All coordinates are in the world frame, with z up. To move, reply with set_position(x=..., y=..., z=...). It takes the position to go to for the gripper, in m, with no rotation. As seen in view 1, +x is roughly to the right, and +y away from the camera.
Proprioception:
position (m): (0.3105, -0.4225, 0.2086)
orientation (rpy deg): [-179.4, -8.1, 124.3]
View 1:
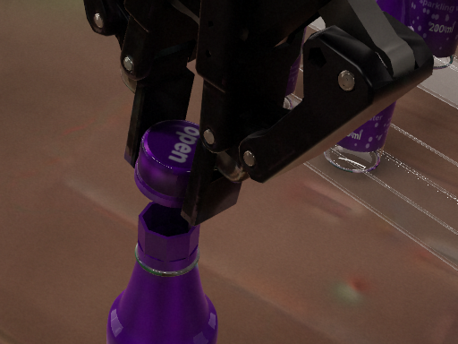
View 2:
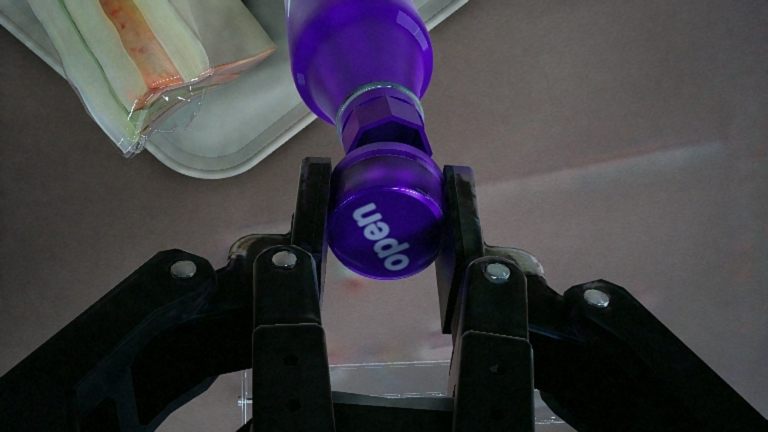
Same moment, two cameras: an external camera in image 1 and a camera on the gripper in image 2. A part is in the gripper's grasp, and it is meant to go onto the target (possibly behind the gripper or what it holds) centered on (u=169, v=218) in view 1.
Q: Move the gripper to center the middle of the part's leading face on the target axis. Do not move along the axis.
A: set_position(x=0.3104, y=-0.4172, z=0.2086)
